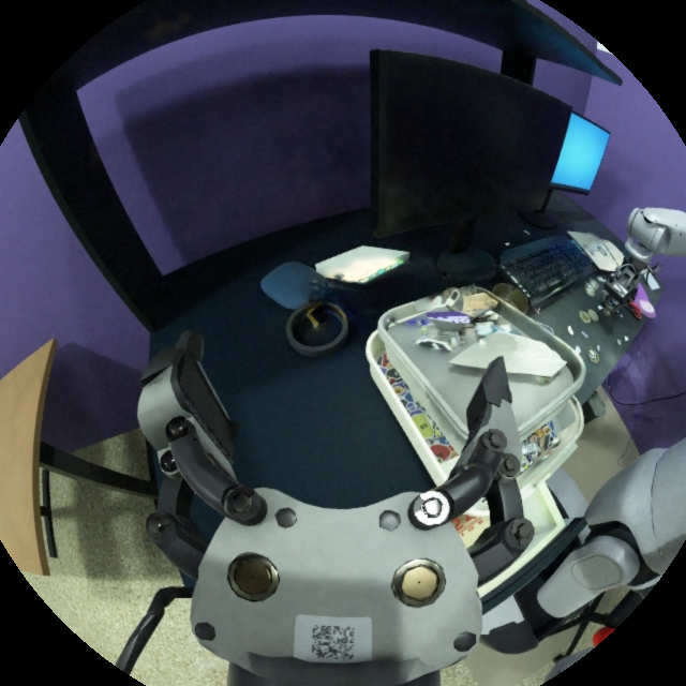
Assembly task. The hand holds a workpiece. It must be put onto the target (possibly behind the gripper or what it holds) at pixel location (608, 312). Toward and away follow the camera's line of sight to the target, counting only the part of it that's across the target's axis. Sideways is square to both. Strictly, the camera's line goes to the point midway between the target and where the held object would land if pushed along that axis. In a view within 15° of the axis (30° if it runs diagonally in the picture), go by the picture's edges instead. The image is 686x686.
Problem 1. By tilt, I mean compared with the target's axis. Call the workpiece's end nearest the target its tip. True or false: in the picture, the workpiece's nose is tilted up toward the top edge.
False

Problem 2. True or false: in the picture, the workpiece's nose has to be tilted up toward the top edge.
True
